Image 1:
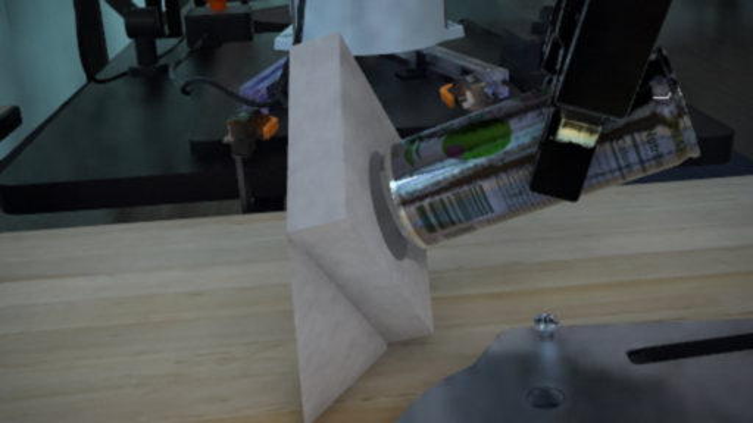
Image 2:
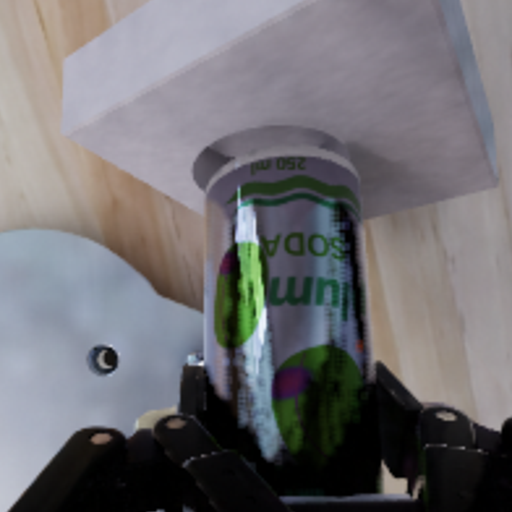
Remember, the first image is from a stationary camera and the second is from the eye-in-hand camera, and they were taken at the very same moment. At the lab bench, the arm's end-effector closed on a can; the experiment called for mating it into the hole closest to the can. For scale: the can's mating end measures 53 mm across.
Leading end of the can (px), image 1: (399, 199)
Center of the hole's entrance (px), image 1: (389, 206)
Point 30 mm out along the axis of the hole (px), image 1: (448, 191)
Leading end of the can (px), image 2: (280, 183)
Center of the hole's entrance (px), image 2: (269, 171)
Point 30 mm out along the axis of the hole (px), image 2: (270, 253)
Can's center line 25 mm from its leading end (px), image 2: (282, 249)
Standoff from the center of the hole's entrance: 4.8 mm
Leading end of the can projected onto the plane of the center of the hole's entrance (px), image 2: (279, 170)
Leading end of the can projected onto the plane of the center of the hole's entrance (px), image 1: (389, 201)

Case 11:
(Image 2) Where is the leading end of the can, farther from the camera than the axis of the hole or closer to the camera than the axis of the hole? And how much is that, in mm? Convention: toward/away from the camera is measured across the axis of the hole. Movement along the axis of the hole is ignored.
0.2 mm closer

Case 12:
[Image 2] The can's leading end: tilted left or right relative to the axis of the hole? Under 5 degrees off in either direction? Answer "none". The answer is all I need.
none

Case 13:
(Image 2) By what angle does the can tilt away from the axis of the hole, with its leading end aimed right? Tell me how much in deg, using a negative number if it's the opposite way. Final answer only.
-1

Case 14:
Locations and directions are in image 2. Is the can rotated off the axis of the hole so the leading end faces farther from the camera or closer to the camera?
Farther

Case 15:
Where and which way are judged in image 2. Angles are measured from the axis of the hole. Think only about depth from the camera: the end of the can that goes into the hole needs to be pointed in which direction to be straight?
Toward the camera

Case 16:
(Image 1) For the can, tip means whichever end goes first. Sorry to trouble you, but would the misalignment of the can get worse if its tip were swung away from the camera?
Yes

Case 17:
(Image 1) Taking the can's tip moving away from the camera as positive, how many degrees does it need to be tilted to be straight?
-2°
